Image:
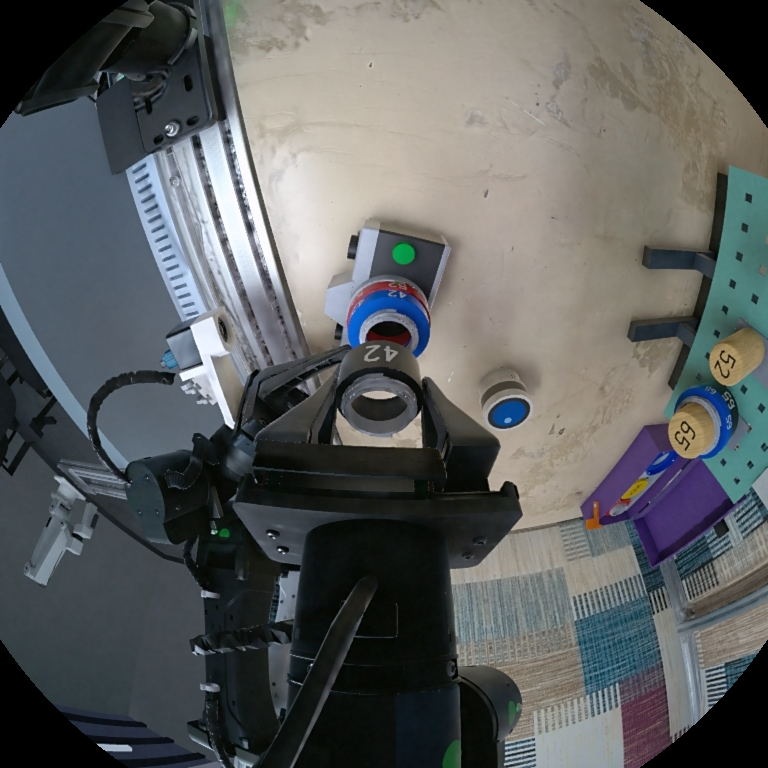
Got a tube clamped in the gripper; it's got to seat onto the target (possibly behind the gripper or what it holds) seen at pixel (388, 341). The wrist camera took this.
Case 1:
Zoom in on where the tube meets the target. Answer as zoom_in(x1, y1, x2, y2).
zoom_in(300, 300, 470, 470)
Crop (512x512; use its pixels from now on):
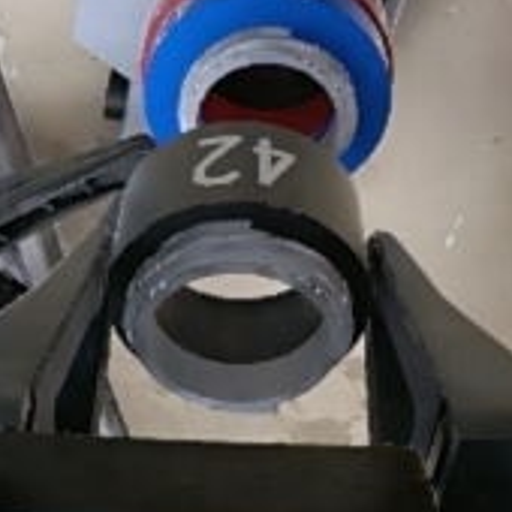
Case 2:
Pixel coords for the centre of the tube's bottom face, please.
(241, 221)
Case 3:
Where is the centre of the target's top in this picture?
(267, 124)
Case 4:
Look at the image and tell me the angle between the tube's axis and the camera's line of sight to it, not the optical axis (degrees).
38°
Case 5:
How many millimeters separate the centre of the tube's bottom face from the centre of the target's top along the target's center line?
32 mm
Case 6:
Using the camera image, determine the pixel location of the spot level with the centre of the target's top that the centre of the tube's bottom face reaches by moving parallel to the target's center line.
(245, 135)
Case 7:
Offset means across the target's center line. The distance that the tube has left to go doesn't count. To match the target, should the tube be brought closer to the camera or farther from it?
Closer
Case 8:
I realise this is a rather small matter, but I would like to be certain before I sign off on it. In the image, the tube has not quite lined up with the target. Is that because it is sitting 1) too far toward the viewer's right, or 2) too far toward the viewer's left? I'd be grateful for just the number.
2
